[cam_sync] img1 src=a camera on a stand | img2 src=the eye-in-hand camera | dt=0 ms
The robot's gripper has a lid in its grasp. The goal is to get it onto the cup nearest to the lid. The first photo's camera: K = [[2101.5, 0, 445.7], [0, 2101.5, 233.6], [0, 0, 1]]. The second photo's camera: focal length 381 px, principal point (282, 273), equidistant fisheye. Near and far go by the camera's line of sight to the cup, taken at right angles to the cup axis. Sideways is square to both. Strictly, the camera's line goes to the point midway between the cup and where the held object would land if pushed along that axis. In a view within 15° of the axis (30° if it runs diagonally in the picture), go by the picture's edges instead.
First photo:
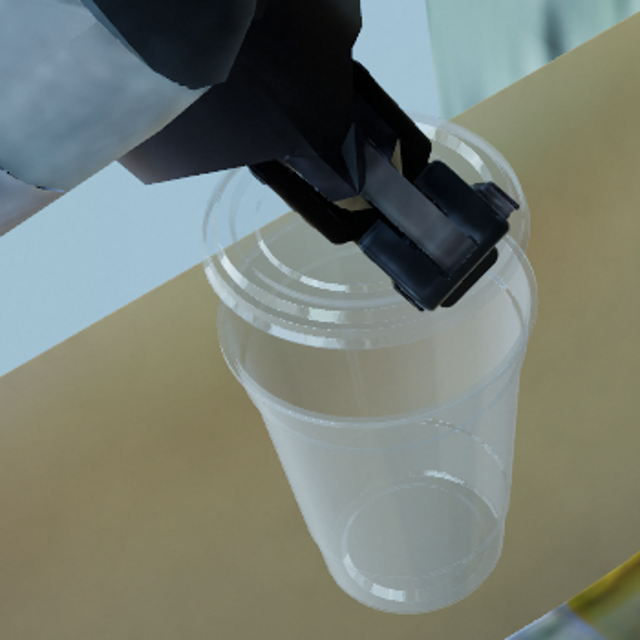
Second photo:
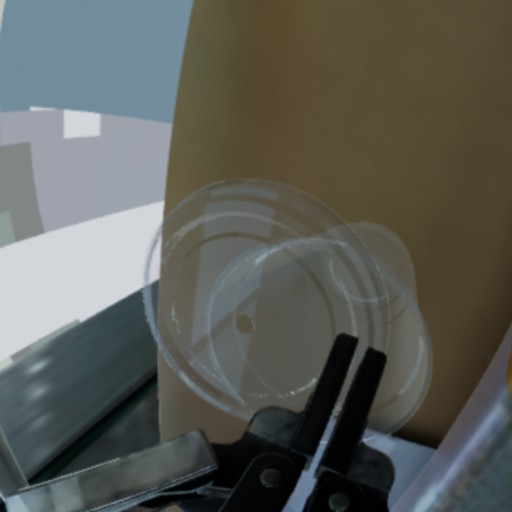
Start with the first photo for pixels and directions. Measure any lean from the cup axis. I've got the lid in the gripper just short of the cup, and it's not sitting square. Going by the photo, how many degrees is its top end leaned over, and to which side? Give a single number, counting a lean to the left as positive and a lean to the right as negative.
-2°
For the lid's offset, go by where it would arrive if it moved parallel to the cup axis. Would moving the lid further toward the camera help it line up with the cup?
Yes
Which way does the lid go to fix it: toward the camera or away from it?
Toward the camera, 26 mm.
